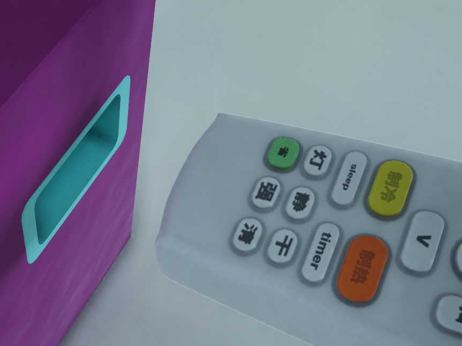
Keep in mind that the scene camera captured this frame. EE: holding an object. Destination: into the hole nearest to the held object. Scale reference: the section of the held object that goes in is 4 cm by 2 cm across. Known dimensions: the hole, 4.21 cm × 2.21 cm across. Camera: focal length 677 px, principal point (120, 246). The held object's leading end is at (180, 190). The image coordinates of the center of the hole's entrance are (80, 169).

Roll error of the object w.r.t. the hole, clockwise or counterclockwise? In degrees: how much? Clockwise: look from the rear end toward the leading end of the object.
counterclockwise, 7.5°

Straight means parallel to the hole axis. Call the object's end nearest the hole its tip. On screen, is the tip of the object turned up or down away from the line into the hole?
down

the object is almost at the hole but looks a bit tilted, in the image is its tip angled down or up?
its tip is angled down.

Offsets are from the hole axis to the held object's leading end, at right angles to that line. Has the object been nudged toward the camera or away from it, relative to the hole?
Toward it

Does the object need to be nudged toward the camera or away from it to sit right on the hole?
Away from it

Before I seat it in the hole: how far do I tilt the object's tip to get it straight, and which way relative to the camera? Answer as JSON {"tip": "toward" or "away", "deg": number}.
{"tip": "toward", "deg": 5.2}

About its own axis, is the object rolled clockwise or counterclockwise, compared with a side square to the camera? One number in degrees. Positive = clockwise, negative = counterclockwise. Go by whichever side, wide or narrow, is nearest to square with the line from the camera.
29.1

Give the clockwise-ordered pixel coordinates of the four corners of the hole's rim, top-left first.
(121, 88), (117, 142), (39, 249), (33, 201)

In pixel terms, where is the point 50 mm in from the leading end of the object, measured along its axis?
(395, 259)

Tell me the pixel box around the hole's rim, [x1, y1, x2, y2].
[33, 88, 121, 249]

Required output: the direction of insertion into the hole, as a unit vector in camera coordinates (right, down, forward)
[-0.87, -0.44, 0.22]

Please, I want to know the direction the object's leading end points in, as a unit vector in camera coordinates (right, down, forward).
[-0.89, -0.32, 0.31]

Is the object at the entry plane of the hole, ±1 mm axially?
no

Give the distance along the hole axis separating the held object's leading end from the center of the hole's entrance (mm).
28.8 mm

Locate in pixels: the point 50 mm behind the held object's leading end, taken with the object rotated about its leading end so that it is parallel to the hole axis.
(381, 286)

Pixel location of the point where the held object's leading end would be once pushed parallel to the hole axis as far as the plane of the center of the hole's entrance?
(77, 141)
